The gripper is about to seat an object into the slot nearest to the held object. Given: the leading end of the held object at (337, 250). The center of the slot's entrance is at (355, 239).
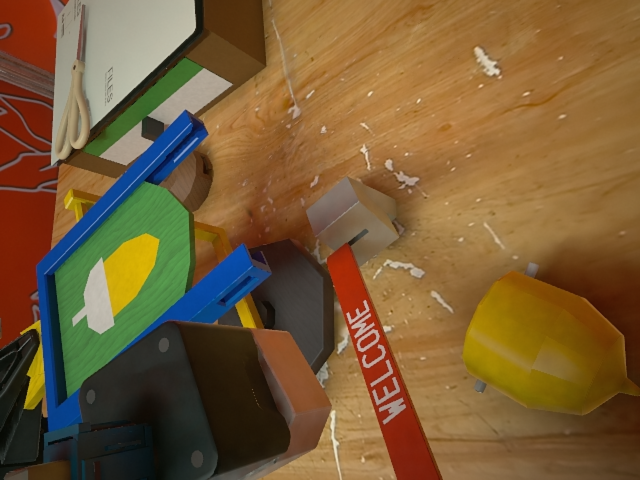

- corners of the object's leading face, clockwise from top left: (325, 257), (346, 241), (348, 242), (328, 259)
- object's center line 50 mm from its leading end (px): (360, 314)
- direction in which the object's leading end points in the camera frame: [-0.22, -0.66, 0.72]
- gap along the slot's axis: 3.1 mm
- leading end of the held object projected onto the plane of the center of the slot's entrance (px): (335, 247)
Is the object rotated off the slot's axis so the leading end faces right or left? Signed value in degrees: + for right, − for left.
1
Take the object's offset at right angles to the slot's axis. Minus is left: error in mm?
-13.1 mm
